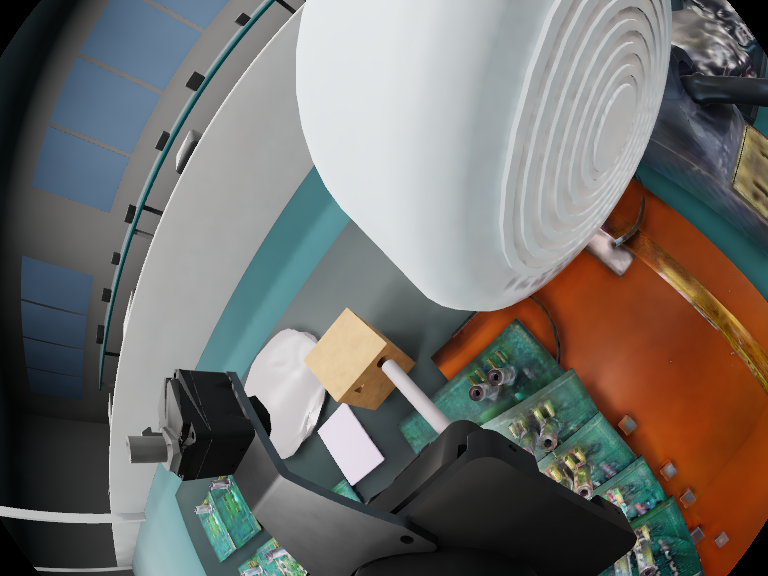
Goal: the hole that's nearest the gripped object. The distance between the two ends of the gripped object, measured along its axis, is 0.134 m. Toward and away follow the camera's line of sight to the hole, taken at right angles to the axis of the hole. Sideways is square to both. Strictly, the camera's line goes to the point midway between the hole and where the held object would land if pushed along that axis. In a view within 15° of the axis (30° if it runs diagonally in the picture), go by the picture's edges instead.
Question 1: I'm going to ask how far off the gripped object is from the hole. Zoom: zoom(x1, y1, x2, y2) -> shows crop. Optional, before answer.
zoom(340, 320, 440, 420)
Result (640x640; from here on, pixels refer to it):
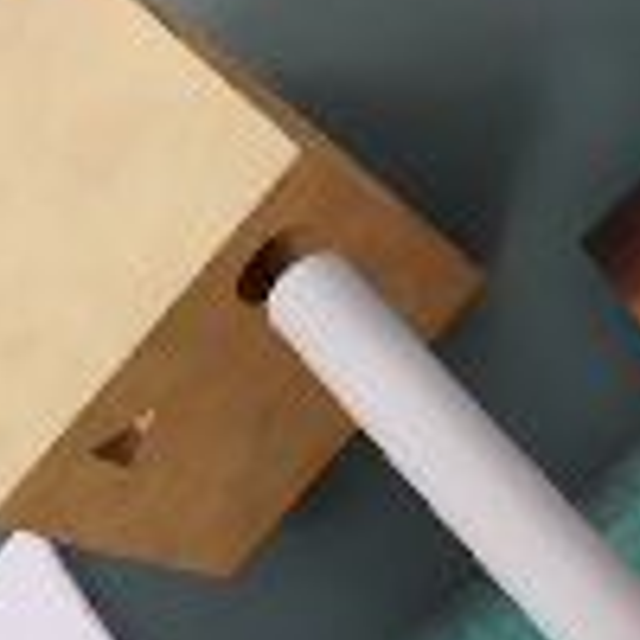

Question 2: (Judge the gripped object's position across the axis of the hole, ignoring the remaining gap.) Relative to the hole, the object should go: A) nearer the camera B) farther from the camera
B

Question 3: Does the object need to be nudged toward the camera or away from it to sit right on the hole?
Away from it

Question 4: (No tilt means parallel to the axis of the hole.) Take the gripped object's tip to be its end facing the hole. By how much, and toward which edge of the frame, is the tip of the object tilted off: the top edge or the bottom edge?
5° toward the top edge

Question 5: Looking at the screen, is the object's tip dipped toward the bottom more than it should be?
No

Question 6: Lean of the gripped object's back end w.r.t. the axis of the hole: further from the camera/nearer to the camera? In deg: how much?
2 degrees nearer

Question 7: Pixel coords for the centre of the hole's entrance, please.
[277, 265]

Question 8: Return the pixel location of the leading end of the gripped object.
[303, 284]

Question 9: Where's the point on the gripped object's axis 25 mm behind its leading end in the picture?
[450, 449]

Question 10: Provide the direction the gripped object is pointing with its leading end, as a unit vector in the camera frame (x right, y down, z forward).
[-0.56, -0.51, 0.64]

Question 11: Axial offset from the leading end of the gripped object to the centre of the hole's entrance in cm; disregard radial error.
0.83 cm

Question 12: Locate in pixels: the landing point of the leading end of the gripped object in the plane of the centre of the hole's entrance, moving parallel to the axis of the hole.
[252, 237]

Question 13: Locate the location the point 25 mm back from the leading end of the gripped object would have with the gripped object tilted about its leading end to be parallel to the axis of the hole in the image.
[469, 436]
